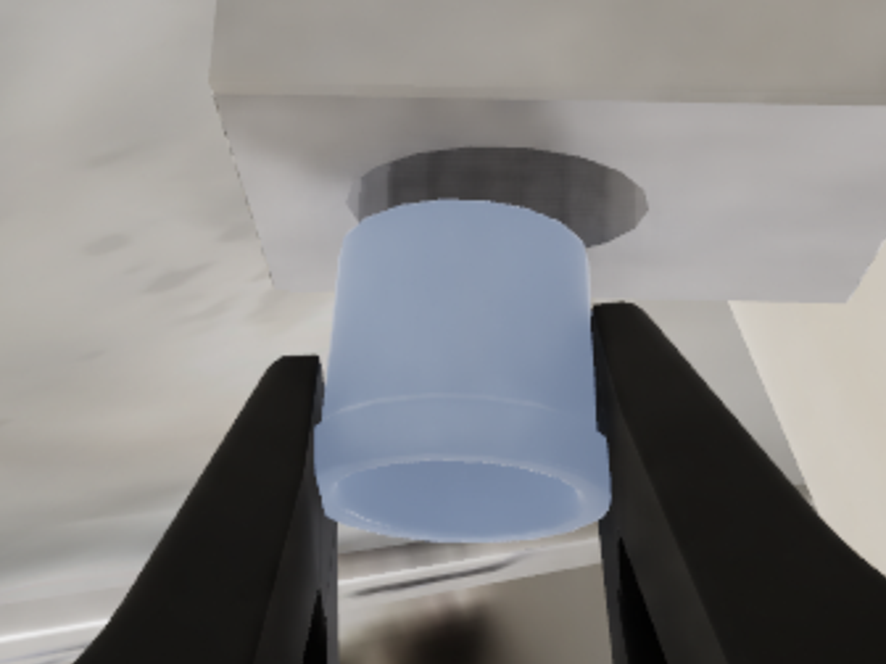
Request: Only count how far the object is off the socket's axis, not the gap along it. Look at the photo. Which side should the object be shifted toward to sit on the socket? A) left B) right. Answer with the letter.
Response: B

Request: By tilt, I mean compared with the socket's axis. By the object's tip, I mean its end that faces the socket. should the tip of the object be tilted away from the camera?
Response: no
